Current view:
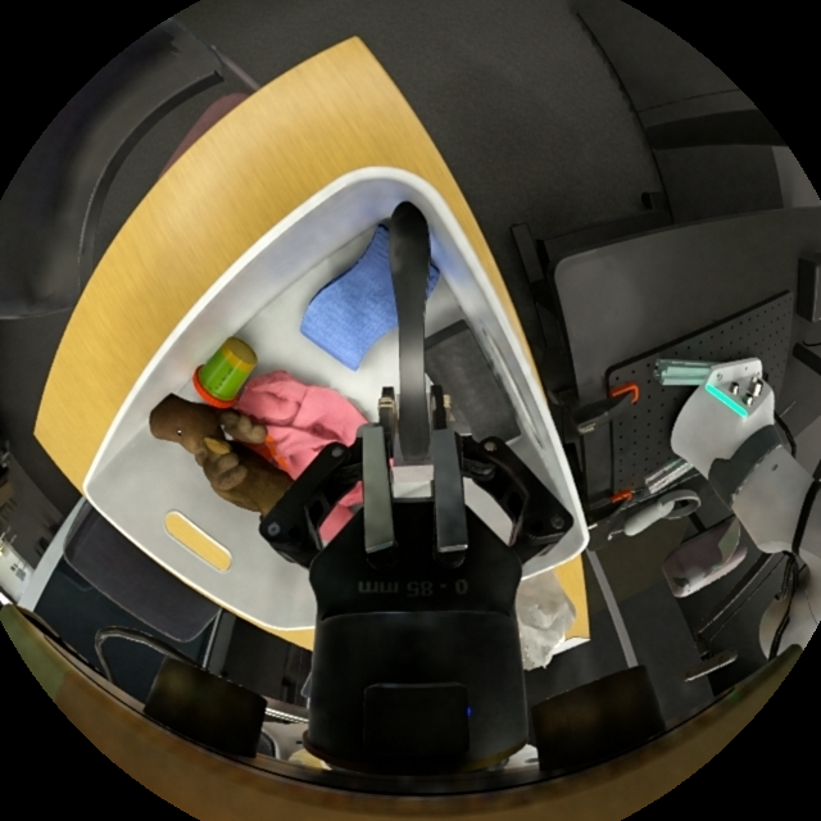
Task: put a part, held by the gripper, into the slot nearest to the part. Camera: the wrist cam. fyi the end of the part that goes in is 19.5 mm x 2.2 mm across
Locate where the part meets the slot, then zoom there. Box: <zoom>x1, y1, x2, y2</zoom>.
<zoom>360, 380, 490, 510</zoom>
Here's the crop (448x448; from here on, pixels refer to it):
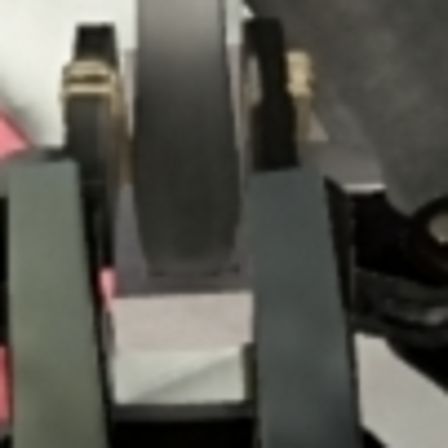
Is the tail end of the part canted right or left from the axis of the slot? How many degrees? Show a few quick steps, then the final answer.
Leading end at (188, 274)
50 mm back along its center line: (184, 84)
If it were straight, that would be at (177, 67)
The difference has a component of 5.5 px right
At about 5.61 px/mm, that's 5.5 / 5.61 = 1.0 mm
Its tail end leans asin(1.0 / 50) = 1° that way, so its leading end points left
Answer: Right, 1°
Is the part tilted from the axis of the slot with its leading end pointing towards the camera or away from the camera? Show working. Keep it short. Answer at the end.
If it were straight, the part would be seen about 48° from end-on
It's seen about 42° from end-on
Its tail end leans 48 - 42 = 6° towards the camera, so its leading end points away from the camera
Answer: Away
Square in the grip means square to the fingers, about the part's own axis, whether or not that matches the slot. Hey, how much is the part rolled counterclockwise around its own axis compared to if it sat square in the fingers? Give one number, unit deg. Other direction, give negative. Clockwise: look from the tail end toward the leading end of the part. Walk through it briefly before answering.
Across its leading end, its midline runs from (157, 274) to (219, 273)
Square in the fingers, that would run from (157, 274) to (219, 273)
So it's rolled about 0°
Answer: 0
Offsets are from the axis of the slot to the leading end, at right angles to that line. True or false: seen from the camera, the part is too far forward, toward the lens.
True
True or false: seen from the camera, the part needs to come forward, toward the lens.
False
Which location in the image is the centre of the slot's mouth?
(190, 271)
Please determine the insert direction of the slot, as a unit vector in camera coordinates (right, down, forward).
[0.05, 0.84, 0.54]
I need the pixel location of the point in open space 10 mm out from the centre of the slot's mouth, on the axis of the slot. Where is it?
(189, 235)
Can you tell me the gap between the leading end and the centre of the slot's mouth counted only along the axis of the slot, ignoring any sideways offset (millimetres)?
2.2 mm
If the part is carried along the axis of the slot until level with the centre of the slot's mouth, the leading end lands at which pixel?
(188, 281)
